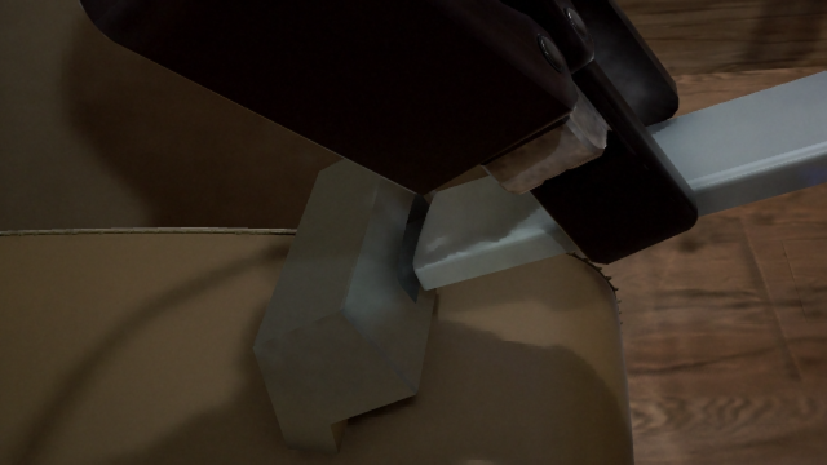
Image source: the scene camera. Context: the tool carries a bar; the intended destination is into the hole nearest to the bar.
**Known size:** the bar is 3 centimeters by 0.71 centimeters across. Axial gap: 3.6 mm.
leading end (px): [427, 236]
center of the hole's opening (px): [415, 242]
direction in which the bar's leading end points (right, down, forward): [-0.89, 0.26, 0.37]
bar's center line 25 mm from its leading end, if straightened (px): [531, 191]
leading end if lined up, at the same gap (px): [429, 236]
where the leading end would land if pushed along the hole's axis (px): [413, 242]

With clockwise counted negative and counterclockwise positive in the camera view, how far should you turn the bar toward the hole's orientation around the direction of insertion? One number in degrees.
+6°

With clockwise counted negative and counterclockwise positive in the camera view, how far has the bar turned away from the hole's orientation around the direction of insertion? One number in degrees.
-6°

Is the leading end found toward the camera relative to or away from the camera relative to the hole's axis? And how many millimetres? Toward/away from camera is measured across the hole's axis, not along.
1 mm toward

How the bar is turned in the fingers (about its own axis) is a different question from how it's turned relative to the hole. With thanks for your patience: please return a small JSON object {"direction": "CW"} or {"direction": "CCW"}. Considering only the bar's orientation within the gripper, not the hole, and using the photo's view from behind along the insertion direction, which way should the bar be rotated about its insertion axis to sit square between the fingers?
{"direction": "CCW"}

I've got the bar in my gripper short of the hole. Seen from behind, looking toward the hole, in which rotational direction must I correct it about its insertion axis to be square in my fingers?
Counter-clockwise

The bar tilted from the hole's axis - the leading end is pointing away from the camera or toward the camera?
toward

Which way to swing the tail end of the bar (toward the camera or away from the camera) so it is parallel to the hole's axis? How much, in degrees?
4° toward

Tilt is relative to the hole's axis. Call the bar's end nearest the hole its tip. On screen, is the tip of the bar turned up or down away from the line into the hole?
up
